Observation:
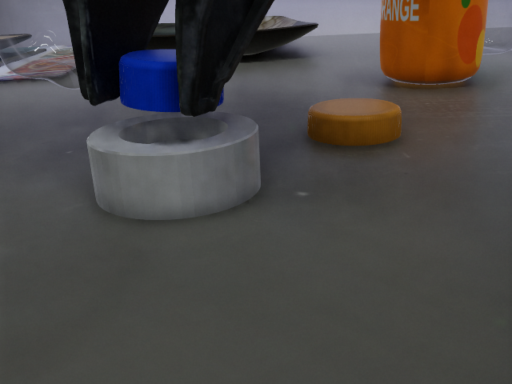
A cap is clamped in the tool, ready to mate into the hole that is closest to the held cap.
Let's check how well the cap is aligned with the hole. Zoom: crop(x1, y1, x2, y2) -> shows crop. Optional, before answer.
crop(90, 20, 300, 230)
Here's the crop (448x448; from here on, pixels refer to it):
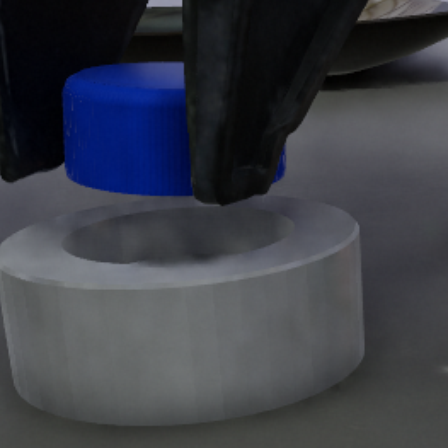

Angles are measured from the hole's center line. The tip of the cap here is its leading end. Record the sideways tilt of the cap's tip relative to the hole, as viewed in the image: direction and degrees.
Left, 4°

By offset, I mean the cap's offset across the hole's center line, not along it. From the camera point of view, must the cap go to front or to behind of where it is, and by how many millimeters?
To behind, 5.3 mm

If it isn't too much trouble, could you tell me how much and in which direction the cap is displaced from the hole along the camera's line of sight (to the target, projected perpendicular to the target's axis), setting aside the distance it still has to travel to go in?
5.3 mm toward the camera

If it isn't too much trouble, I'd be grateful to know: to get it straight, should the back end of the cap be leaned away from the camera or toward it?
Away
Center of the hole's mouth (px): (179, 232)
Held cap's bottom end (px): (177, 170)
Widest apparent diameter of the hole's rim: 233 px
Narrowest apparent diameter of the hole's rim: 55 px
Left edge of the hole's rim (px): (61, 242)
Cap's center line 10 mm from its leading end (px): (175, 100)
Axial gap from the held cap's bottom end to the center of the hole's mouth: 10.4 mm
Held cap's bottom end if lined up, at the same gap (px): (172, 164)
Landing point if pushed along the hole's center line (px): (184, 240)
